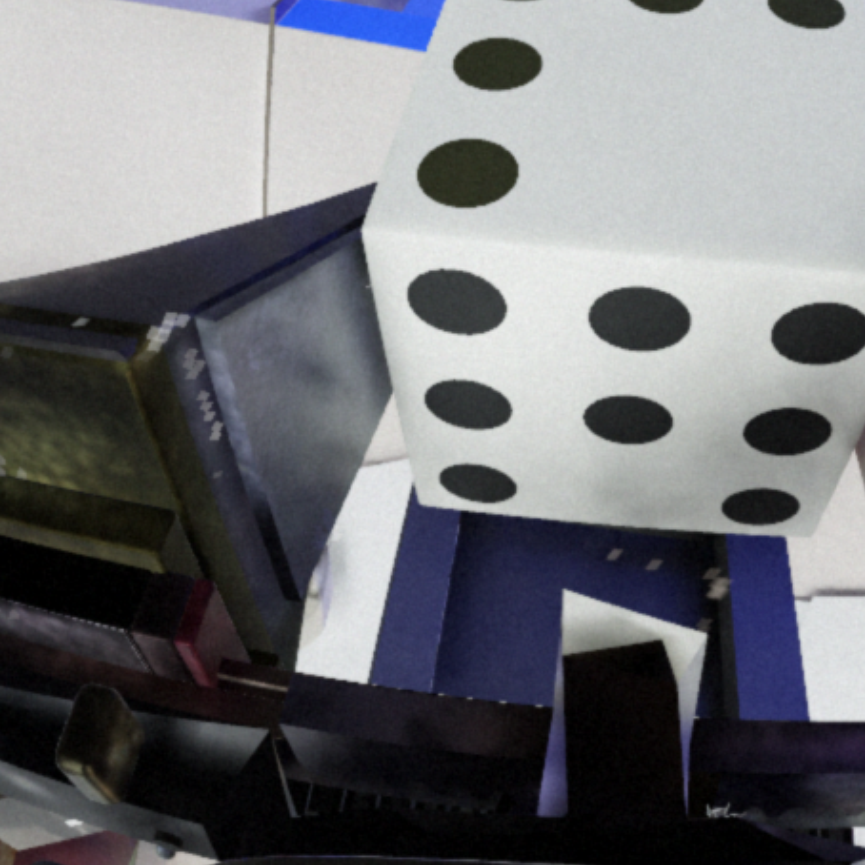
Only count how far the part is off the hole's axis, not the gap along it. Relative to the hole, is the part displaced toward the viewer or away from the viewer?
Toward the viewer

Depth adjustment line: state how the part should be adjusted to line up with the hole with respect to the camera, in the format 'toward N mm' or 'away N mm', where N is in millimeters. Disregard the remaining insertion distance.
away 10.1 mm

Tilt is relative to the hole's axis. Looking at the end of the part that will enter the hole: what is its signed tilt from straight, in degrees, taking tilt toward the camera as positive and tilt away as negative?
-15°

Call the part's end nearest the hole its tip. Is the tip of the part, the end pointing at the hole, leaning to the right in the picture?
Yes

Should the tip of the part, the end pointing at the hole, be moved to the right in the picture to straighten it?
No

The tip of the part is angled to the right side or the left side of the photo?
It is angled to the right side.

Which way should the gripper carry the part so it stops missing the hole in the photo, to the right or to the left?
It should carry it to the right.
